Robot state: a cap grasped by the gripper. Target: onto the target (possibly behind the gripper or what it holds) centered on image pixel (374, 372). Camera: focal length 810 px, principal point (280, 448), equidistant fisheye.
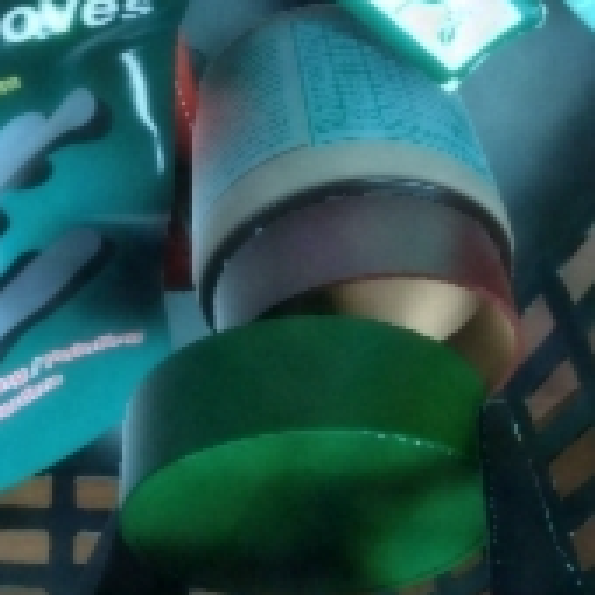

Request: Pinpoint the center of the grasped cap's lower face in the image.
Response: (308, 433)
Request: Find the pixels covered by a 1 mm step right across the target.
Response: 5.2
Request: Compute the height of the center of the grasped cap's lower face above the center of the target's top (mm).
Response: 11.6 mm
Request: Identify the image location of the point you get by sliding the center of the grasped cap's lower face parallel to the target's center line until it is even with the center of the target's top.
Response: (301, 380)
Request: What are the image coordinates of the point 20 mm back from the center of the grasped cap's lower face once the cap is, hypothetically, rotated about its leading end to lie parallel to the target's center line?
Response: (320, 534)
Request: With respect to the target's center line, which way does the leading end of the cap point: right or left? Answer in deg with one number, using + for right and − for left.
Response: 3
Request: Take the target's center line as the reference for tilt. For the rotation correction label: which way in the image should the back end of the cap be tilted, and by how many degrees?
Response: Right, 3°
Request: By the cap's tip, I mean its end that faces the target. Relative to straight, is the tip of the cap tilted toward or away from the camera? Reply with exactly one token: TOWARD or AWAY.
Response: AWAY
